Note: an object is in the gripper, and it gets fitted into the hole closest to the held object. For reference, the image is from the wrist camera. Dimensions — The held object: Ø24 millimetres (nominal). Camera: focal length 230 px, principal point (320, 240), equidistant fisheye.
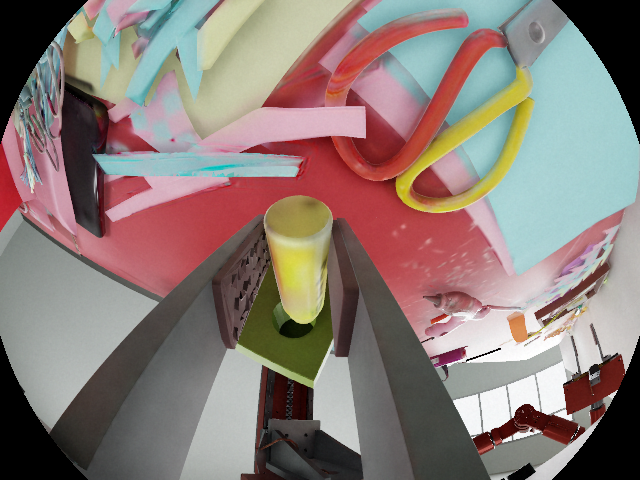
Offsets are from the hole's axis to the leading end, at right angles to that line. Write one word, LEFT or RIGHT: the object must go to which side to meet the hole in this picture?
LEFT

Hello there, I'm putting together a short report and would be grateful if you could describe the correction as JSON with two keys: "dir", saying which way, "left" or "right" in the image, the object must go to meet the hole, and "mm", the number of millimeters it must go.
{"dir": "left", "mm": 6.6}

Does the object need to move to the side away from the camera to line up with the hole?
No
